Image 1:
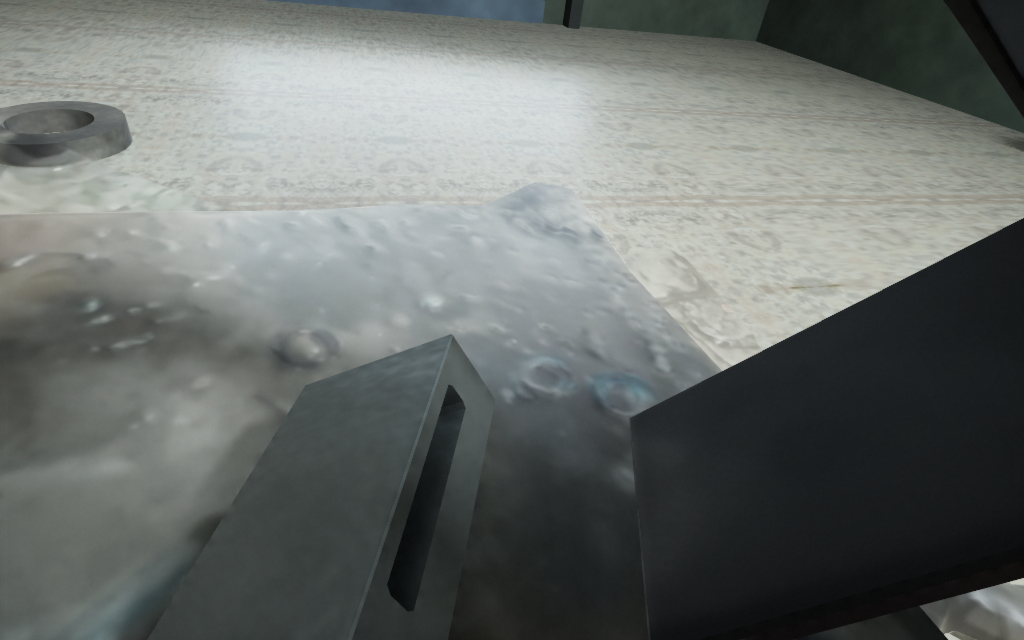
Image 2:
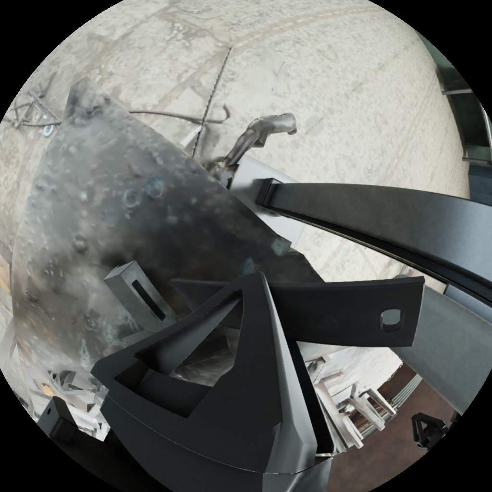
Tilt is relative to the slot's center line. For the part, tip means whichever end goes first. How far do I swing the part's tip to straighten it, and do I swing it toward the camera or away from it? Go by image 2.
12°, toward the camera
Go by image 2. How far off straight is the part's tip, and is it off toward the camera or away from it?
12°, away from the camera
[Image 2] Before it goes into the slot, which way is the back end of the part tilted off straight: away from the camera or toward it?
The back end is tilted 12° toward the camera.
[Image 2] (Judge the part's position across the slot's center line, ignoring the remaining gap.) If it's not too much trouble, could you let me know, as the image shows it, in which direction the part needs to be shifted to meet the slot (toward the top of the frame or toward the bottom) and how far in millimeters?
Toward the top of the frame, 2 mm
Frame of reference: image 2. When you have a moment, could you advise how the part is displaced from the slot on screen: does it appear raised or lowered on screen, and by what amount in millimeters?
Lowered, 2 mm
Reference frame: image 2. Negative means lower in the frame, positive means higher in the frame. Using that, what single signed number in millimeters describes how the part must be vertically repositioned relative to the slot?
+2 mm
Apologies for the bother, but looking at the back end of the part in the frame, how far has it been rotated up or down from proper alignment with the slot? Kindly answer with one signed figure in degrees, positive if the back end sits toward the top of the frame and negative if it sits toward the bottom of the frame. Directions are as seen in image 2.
-10°
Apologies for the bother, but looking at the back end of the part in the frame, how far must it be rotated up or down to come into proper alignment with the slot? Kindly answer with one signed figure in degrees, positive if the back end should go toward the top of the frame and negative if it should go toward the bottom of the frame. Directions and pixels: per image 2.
+10°
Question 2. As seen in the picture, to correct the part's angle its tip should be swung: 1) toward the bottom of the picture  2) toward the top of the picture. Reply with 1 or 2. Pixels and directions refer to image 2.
1
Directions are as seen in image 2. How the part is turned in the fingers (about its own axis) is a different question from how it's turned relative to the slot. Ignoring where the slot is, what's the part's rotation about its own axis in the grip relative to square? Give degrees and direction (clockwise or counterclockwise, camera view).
2° clockwise
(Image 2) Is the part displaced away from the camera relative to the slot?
Yes
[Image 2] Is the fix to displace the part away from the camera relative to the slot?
No
